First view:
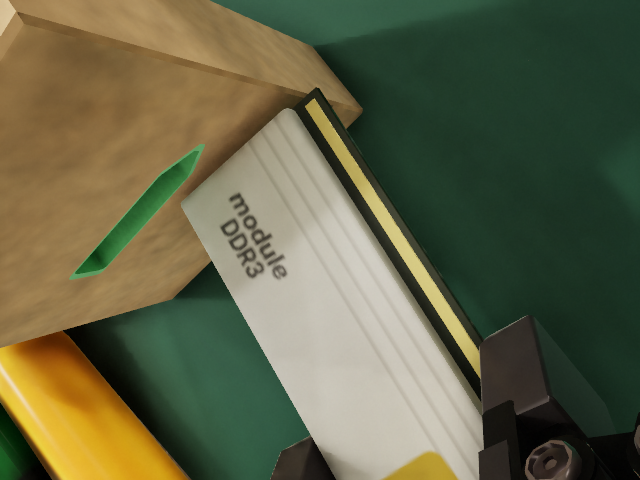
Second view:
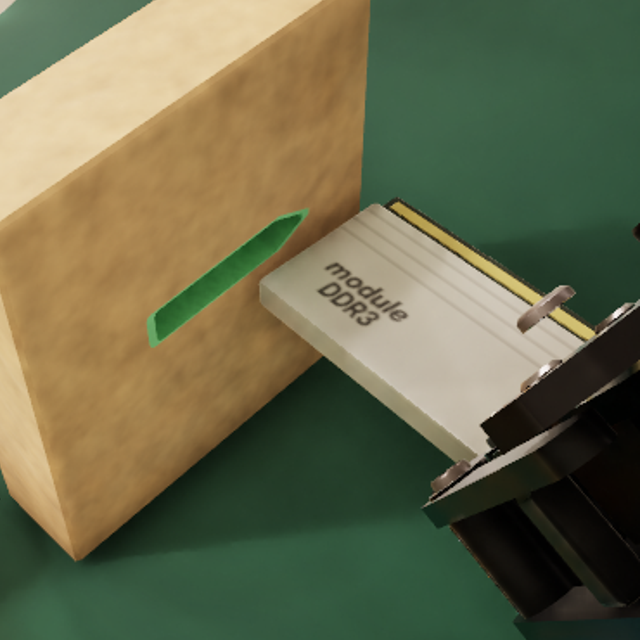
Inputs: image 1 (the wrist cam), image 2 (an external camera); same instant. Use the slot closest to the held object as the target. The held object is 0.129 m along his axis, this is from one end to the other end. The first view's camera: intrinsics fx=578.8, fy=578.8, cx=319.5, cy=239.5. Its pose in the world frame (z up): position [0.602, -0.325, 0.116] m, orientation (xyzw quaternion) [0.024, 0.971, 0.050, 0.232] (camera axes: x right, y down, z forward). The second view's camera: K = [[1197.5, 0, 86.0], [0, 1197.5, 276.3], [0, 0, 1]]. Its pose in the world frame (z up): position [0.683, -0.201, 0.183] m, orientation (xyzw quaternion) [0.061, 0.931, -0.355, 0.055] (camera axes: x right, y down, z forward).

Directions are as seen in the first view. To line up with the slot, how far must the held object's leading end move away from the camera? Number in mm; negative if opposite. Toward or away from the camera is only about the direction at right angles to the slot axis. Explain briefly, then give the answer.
The first view: leading end at [248, 148], slot at [139, 215]
The second view: leading end at [328, 244], slot at [231, 270]
Let g be the gap along the axis, d the offset away from the first view's camera, and s the offset to the right in the first view
s ≈ 20.8 mm
In the first view it looks -0.1 mm out along the axis: 0.92 g + 0.39 d - 0.04 s = -0.1
In the second view it looks -12.7 mm across the axis (down is positive): 0.89 d - 0.46 s = -12.7
Solving: g = 2.3 mm, d = -3.5 mm
Answer: 3.5

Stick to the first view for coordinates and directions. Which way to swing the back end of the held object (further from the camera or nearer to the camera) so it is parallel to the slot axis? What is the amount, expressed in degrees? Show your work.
If it were straight, the held object would be seen about 67° from end-on
It's seen about 68° from end-on
Its back end leans 68 - 67 = 1° further from the camera, so its leading end points nearer to the camera
Answer: Nearer, 1 deg

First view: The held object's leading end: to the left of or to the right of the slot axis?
Right

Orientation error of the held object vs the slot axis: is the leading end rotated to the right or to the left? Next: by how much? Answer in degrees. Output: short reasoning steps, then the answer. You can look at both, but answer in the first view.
Leading end at [248, 148]
50 mm back along its center line: [416, 424]
If it were straight, that would be at [441, 408]
The difference has a component of 29.1 px to the left
At about 6.84 px/mm, that's 29.1 / 6.84 = 4.3 mm
Its back end leans asin(4.3 / 50) = 5° that way, so its leading end points to the right
Answer: Right, 5 deg
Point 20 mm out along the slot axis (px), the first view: [205, 314]
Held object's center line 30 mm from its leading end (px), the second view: [471, 347]
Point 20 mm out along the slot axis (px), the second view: [330, 340]
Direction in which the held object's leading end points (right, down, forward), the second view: [-0.58, -0.53, 0.62]
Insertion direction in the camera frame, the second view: [-0.65, -0.51, 0.57]
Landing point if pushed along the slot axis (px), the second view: [317, 236]
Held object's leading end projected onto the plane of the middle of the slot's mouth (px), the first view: [240, 137]
